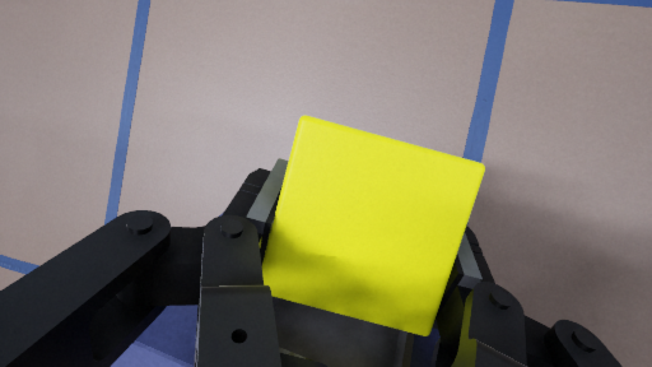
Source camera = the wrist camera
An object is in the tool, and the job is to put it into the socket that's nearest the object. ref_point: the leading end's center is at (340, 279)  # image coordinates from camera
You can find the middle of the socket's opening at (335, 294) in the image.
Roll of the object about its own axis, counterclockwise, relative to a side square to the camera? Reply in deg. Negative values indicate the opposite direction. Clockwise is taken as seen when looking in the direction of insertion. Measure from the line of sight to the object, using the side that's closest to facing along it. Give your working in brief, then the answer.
Across its leading end, its midline runs from (270, 260) to (410, 297)
Square to the camera, that would run from (272, 257) to (411, 301)
So it's rolled about 8° counterclockwise
So: 8

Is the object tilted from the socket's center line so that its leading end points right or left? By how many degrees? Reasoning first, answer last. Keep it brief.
Leading end at (340, 279)
30 mm back along its center line: (365, 194)
If it were straight, that would be at (354, 205)
The difference has a component of 9.0 px right
At about 3.22 px/mm, that's 9.0 / 3.22 = 2.8 mm
Its tail end leans asin(2.8 / 30) = 5° that way, so its leading end points left
So: 5 deg left

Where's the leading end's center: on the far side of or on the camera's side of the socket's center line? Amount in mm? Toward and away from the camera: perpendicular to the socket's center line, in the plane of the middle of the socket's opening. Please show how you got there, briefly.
Leading end at (340, 279), socket at (335, 294)
Gap along the axis ≈ 13.2 mm
Pushed straight in, it lands at (335, 306)
Its miss has a component of 11.5 px towards the camera
Scale that way ≈ 2.11 px/mm
Offset = 11.5 / 2.11 = 5.5 mm
So: 5.5 mm to the camera's side

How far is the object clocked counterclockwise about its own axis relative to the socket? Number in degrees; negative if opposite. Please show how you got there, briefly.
Across its leading end, its midline runs from (270, 260) to (410, 297)
Matched to the socket, that would run from (275, 255) to (412, 305)
So it's rolled about 14° counterclockwise
So: 14

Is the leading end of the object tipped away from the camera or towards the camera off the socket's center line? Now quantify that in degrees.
22 deg towards
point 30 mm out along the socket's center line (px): (347, 229)
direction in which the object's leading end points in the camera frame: [-0.26, 0.96, 0.14]
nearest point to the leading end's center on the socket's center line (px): (340, 267)
